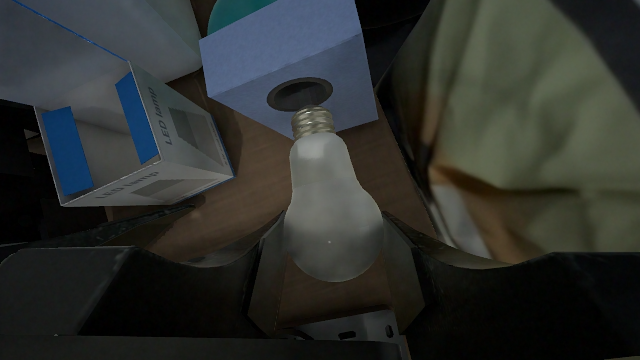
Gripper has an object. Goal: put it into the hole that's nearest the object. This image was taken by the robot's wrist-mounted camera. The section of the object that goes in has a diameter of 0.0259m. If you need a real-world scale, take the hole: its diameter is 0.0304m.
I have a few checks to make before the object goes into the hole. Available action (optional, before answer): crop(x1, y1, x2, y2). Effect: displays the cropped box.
crop(190, 0, 450, 260)
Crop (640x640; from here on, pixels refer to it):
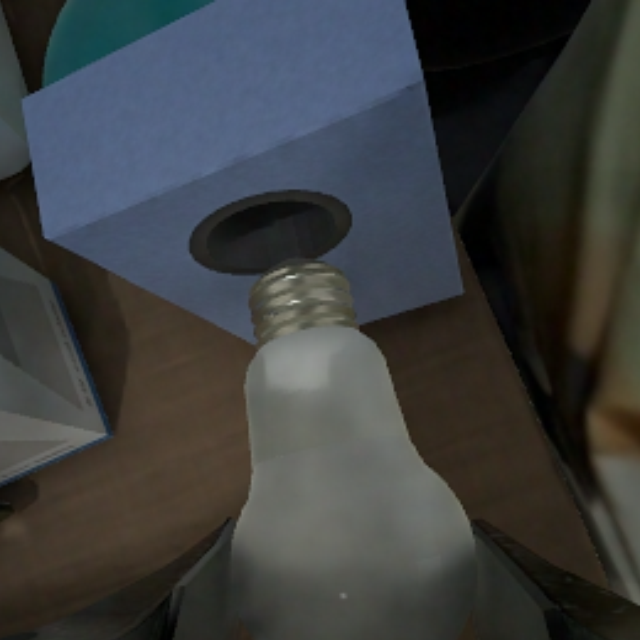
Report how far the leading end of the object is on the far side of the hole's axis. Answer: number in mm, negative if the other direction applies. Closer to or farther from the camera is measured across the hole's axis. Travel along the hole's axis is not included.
13
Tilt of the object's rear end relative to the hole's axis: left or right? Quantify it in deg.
Left, 0.7 degrees
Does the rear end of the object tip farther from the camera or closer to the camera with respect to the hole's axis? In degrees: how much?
Closer, 1.3 degrees
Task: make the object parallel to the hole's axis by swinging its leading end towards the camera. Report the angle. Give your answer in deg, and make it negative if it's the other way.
1.3
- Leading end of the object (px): (293, 265)
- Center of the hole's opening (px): (271, 238)
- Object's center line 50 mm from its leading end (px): (331, 458)
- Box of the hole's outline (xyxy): [205, 200, 336, 268]
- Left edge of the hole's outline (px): (206, 252)
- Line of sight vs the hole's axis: 63.5 degrees
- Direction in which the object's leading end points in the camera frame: [-0.19, -0.97, 0.13]
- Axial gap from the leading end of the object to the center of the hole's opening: 2 mm
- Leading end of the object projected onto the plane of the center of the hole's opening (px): (291, 258)
